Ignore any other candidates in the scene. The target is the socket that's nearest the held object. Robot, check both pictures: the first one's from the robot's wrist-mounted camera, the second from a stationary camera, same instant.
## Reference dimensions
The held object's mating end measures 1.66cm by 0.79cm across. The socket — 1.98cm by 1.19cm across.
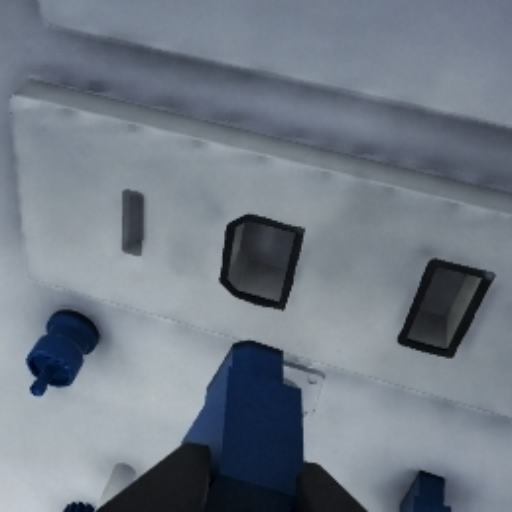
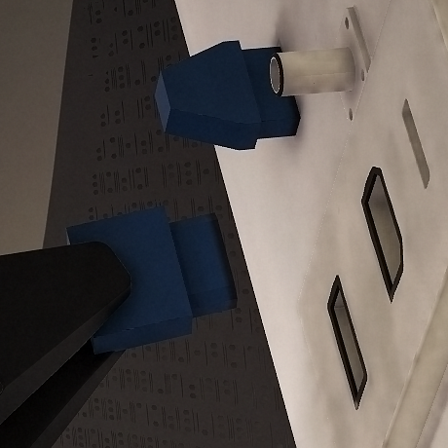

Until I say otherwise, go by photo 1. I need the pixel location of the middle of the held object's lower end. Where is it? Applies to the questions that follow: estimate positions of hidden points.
(241, 373)
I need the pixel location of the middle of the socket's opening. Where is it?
(258, 262)
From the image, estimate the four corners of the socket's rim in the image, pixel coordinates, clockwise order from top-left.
(236, 217), (295, 232), (279, 304), (224, 289)
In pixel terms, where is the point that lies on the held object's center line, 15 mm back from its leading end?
(236, 450)
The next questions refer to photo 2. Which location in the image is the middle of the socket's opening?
(383, 228)
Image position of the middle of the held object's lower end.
(225, 258)
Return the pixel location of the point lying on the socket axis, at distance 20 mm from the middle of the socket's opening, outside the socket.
(277, 239)
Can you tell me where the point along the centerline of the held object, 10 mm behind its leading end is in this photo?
(171, 271)
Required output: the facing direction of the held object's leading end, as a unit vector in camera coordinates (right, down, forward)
[0.96, -0.23, 0.15]
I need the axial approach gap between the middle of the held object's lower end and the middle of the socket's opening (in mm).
29
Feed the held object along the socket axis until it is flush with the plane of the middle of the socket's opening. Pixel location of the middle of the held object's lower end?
(380, 242)
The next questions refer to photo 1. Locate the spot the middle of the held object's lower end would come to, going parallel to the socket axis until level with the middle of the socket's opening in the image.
(276, 265)
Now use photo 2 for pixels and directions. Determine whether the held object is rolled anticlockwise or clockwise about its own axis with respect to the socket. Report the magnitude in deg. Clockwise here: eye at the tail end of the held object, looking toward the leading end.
15° clockwise
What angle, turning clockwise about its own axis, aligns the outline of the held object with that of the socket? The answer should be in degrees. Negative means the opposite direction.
-15
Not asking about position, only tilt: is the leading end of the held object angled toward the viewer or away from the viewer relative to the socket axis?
Toward
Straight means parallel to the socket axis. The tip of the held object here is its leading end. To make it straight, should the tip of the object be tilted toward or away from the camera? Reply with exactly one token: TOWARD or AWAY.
AWAY
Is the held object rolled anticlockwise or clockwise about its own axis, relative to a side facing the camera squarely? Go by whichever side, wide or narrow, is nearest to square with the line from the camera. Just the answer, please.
Anticlockwise
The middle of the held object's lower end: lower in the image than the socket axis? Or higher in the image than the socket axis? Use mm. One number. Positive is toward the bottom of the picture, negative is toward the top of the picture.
3
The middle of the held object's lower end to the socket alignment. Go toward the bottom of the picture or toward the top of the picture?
Up
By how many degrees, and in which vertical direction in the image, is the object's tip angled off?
7° up
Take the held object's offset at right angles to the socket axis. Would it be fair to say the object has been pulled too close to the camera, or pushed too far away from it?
pushed
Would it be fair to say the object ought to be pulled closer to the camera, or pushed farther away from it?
pulled
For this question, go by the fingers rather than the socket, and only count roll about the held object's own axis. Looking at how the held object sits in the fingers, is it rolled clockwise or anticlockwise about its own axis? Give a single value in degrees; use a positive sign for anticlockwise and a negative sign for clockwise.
-15
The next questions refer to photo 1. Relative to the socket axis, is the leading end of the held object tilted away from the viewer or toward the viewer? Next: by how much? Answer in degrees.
2° away
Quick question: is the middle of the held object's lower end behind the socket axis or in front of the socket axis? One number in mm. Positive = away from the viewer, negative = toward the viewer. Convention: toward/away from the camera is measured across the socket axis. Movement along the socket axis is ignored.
-1
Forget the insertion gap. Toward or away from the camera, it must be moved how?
Away from the camera
